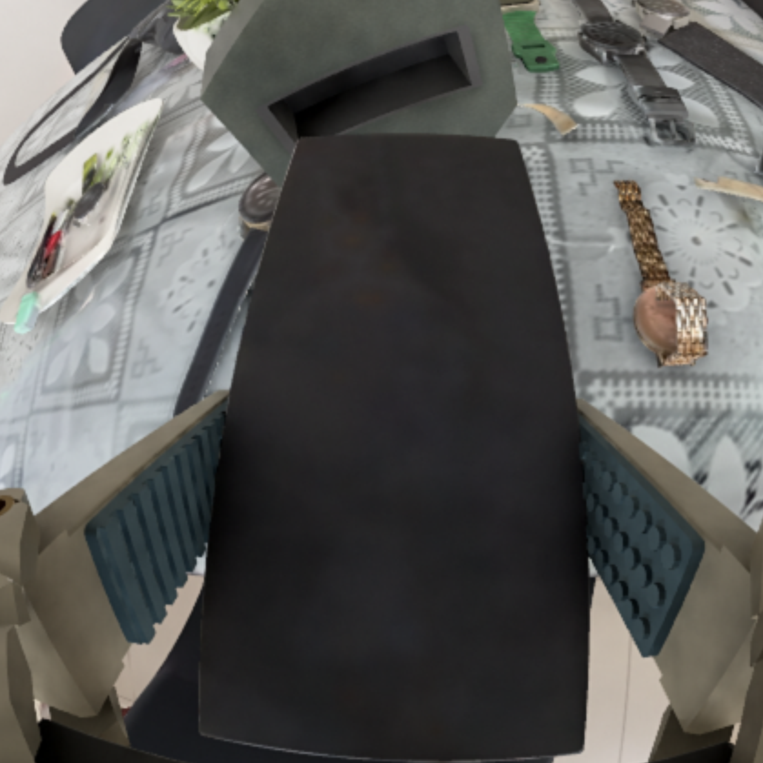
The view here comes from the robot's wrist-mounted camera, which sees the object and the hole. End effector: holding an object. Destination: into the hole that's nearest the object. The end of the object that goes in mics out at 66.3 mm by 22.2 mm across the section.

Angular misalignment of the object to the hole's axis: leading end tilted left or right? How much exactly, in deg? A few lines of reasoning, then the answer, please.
Leading end at (407, 160)
50 mm back along its center line: (402, 275)
If it were straight, that would be at (454, 285)
The difference has a component of 45.0 px left
At about 3.99 px/mm, that's 45.0 / 3.99 = 11.3 mm
Its rear end leans asin(11.3 / 50) = 13° that way, so its leading end points right
=> Right, 13 degrees

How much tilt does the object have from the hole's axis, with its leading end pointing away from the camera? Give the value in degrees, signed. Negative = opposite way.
+11

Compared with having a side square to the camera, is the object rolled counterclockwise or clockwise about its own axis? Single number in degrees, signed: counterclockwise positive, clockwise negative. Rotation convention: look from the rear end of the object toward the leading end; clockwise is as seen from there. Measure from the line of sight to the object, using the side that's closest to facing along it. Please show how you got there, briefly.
Across its leading end, its midline runs from (303, 164) to (512, 166)
Square to the camera, that would run from (303, 160) to (511, 170)
So it's rolled about 3° counterclockwise
=> +3

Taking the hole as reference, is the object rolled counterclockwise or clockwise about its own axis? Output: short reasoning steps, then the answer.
Across its leading end, its midline runs from (303, 164) to (512, 166)
Matched to the hole, that would run from (312, 186) to (512, 142)
So it's rolled about 17° clockwise
=> Clockwise

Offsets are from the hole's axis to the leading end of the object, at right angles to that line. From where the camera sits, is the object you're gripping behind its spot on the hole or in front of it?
Behind

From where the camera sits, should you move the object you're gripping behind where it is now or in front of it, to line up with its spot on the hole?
In front

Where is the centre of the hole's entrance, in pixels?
(372, 89)

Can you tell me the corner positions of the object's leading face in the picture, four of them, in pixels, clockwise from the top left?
(297, 137), (517, 138), (507, 192), (309, 189)

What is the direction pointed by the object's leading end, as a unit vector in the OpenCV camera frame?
[0.04, -0.95, 0.32]

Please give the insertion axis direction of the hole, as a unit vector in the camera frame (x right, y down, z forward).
[-0.23, -0.95, 0.21]

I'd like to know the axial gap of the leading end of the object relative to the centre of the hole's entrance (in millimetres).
40.0 mm

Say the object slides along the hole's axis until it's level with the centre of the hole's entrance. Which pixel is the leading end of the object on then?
(380, 97)

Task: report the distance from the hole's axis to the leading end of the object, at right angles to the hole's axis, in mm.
5.0 mm
